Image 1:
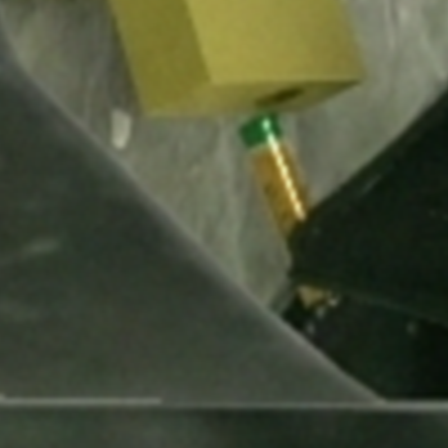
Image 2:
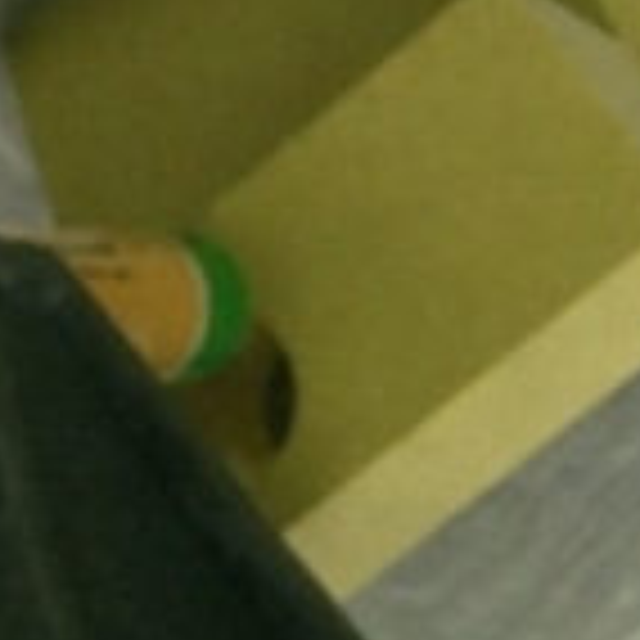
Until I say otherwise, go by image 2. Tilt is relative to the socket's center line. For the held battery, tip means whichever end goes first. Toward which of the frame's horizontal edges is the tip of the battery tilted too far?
Toward the top edge
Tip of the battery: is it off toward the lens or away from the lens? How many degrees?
Toward the lens, 7°
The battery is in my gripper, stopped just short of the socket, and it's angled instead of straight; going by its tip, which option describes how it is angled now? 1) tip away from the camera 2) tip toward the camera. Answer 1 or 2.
2
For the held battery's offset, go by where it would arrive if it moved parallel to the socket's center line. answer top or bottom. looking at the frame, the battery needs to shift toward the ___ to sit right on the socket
bottom
